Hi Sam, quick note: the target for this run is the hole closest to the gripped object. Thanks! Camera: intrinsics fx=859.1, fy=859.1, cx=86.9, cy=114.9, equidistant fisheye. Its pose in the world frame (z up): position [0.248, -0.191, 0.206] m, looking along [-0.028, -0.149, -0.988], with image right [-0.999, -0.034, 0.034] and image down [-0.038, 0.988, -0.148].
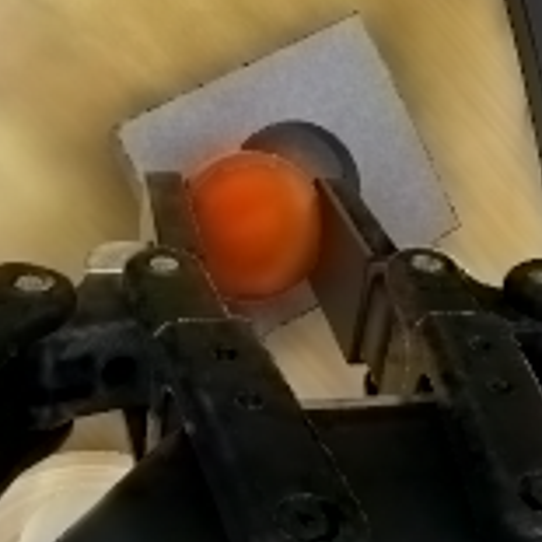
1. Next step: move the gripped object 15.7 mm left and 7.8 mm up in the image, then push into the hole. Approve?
No. That move goes the wrong way. Tilt the gripped object's rear end 6 degrees up in the image, pivoting on its leading end. Move the gripped object 15.7 mm right and 7.8 mm up in the image. Then push it straight in.
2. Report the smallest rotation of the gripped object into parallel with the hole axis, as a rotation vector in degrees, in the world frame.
[6, 1, 0]
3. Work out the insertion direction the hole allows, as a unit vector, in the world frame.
[0.00, 0.00, -1.00]
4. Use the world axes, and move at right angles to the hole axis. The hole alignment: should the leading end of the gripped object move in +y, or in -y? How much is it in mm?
-y, 8.4 mm
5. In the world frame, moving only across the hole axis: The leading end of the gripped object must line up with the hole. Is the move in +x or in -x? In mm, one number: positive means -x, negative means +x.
15.4
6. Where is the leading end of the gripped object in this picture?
(241, 223)
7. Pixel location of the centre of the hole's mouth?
(295, 189)
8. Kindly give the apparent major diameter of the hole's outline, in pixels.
139 px
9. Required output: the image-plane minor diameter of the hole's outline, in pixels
132 px
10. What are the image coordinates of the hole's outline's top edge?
(293, 120)
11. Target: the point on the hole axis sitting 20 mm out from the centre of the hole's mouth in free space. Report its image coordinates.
(322, 182)
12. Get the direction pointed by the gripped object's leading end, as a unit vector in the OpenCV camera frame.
[-0.05, 0.03, 1.00]
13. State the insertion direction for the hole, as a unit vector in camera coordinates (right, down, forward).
[-0.03, 0.15, 0.99]
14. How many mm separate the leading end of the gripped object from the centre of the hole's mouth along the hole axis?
Hard to tell from this far: probably 0 to 19 mm. A closer look would help.
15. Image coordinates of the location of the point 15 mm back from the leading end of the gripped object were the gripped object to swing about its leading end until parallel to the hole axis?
(257, 221)
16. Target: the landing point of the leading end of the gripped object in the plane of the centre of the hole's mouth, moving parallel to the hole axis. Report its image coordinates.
(228, 225)
